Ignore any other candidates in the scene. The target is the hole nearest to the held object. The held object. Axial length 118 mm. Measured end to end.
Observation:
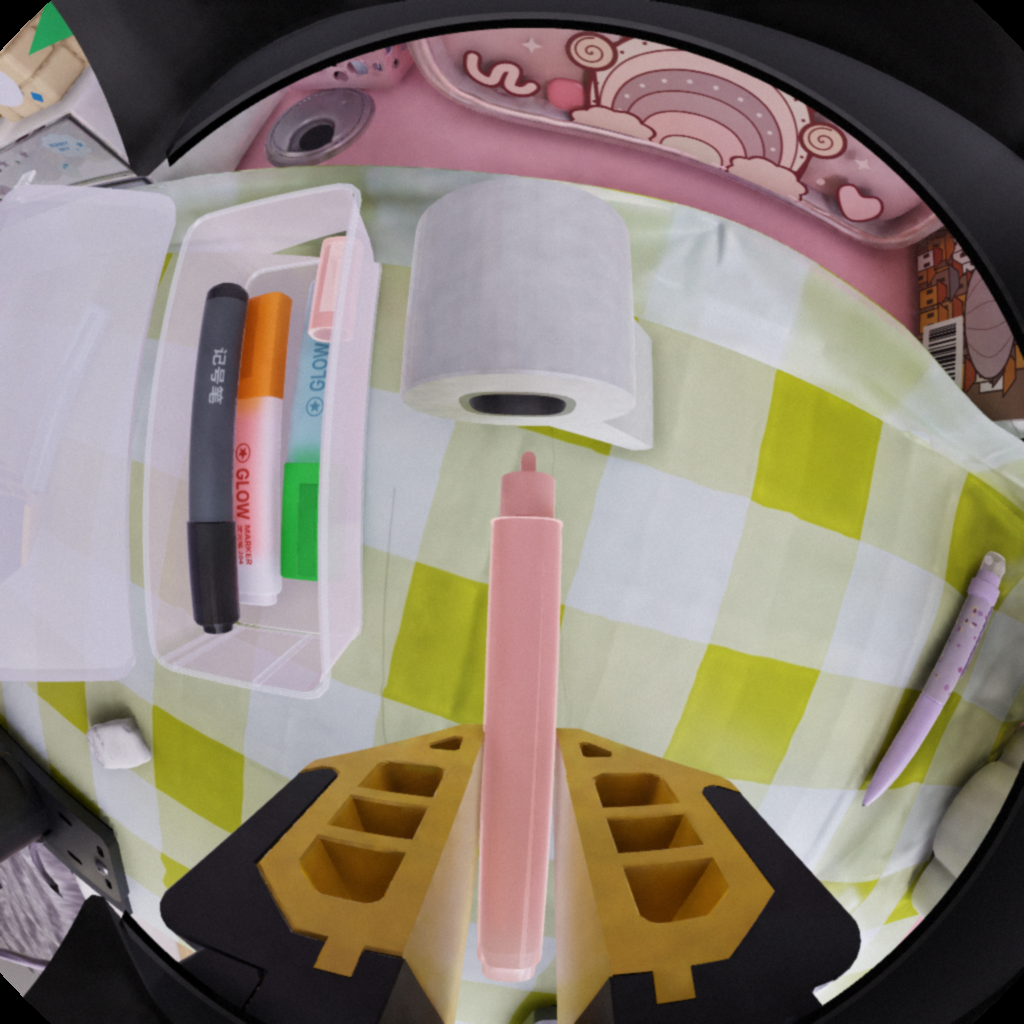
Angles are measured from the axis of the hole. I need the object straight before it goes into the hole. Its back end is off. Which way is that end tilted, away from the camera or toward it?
Toward the camera.
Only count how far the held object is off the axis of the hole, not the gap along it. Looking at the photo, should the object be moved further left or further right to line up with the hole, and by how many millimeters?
Further left, 3 mm
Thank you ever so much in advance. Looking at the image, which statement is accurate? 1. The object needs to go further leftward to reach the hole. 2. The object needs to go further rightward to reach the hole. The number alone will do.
1
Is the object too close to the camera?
No.
